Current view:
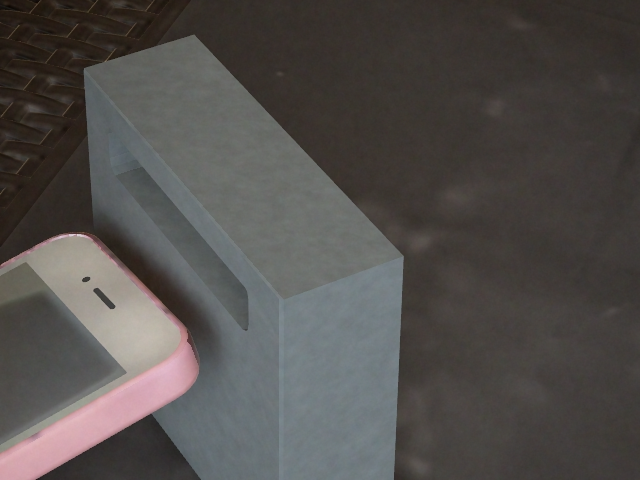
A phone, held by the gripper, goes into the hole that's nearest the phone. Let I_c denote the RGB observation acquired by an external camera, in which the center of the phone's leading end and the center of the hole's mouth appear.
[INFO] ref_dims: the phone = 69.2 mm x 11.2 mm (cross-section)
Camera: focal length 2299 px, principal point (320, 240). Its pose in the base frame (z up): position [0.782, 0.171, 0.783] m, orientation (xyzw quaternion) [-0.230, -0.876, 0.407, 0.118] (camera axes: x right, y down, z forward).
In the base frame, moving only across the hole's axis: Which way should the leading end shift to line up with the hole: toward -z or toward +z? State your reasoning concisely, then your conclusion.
Move toward the bottom of the picture ≈ -12.7 mm, along [0.00, 0.69, -0.73]
Move further from the camera ≈ -7.6 mm, along [0.00, -0.73, -0.69]
z: -12.7 × -0.73 + -7.6 × -0.69 = 14.5 mm
Final answer: +z
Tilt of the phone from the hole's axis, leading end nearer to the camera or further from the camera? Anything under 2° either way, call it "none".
Nearer
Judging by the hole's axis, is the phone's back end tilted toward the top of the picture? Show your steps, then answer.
Leading end at (147, 294)
30 mm back along its center line: (36, 356)
If it were straight, that would be at (31, 335)
The difference has a component of 21.7 px toward the bottom of the picture
At about 4.31 px/mm, that's 21.7 / 4.31 = 5.0 mm
Its back end leans asin(5.0 / 30) = 10° that way, so its leading end points toward the top of the picture
Final answer: No
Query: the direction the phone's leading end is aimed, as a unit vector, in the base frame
[-0.98, -0.03, 0.21]
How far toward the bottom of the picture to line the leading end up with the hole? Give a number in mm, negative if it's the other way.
-12.7
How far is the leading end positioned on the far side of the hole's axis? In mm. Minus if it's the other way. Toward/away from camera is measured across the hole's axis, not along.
7.6
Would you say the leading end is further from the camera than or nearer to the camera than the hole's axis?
Further
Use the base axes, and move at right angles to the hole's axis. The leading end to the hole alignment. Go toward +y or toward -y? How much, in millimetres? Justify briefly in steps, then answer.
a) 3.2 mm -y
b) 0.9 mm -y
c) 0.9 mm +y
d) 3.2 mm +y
Move toward the bottom of the picture ≈ -12.7 mm, along [0.00, 0.69, -0.73]
Move further from the camera ≈ -7.6 mm, along [0.00, -0.73, -0.69]
y: -12.7 × 0.69 + -7.6 × -0.73 = -3.2 mm
Final answer: a
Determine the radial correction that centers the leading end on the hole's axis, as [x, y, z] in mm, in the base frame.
[0.0, -3.2, 14.5]
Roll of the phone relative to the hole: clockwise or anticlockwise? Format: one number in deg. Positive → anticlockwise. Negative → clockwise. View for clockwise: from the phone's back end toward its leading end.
10
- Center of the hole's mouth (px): (175, 227)
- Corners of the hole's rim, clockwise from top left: (107, 125), (248, 291), (248, 336), (110, 169)
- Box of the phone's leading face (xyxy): [90, 226, 208, 367]
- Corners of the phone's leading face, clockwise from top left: (90, 226), (194, 331), (208, 367), (104, 260)
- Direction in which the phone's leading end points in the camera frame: [0.84, -0.47, 0.27]
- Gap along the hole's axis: 9.5 mm
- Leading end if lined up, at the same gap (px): (139, 239)
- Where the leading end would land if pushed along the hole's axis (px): (183, 281)
